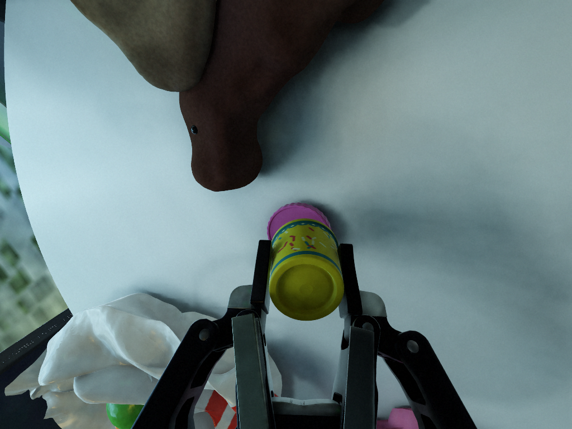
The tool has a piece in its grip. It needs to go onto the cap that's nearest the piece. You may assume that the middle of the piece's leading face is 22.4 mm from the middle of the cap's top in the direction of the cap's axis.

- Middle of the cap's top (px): (297,235)
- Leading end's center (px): (304,249)
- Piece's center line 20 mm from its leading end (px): (304,263)
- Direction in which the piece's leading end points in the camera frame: [0.05, -0.28, 0.96]
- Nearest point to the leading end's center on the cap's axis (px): (290,249)
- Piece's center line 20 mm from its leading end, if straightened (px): (297,266)
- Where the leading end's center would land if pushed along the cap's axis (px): (310,234)
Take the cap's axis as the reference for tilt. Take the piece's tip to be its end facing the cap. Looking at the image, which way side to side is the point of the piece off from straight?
Left
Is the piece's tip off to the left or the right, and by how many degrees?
The left, 10.0°
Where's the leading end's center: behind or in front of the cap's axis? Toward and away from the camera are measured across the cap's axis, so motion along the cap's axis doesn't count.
In front
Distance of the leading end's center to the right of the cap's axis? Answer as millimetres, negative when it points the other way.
9
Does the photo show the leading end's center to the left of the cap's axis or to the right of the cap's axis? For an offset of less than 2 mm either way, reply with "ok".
Right
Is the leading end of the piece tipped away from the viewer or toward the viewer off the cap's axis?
Away
